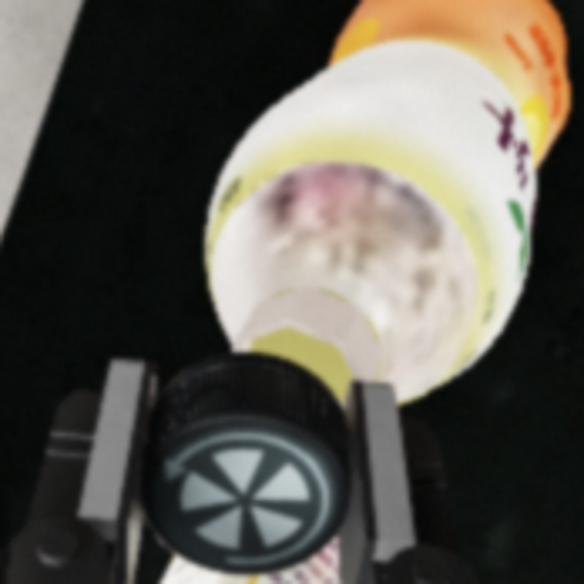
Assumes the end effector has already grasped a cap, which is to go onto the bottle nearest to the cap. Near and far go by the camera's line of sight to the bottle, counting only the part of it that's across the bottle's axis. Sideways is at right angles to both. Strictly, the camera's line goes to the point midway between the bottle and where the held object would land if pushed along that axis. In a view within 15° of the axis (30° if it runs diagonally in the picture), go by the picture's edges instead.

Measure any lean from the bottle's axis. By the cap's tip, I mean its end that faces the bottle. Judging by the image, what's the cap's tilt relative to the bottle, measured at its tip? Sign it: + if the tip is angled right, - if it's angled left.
-15°
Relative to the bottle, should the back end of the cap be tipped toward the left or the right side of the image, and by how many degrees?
Toward the left side, 15 degrees
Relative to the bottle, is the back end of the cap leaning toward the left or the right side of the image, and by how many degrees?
Toward the right side, 15 degrees
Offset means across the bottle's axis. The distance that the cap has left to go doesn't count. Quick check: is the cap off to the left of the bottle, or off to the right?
It's off to the left.
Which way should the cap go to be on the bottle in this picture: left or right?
right
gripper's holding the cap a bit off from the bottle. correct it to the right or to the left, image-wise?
to the right
